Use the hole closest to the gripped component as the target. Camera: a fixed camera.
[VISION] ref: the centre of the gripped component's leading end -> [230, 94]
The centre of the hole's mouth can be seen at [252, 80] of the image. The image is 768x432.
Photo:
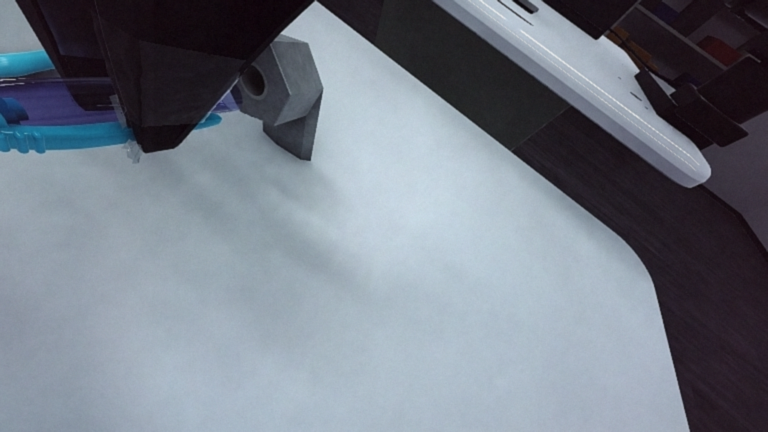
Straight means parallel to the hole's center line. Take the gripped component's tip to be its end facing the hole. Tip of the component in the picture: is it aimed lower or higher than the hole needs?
lower
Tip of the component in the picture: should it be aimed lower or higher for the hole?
higher
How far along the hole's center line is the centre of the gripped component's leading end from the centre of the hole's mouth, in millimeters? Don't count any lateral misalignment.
20.0 mm
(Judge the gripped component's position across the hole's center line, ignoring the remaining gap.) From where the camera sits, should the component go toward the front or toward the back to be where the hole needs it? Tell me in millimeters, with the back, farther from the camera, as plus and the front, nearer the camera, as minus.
+6.8 mm
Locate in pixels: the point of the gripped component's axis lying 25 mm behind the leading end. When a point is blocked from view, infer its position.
[160, 99]
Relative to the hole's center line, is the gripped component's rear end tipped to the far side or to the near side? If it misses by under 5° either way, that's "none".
none
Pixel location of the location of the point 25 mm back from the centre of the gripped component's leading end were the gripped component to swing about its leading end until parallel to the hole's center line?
[161, 105]
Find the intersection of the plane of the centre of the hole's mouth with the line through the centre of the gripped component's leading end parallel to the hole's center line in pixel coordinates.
[267, 89]
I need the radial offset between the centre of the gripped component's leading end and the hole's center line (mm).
7.9
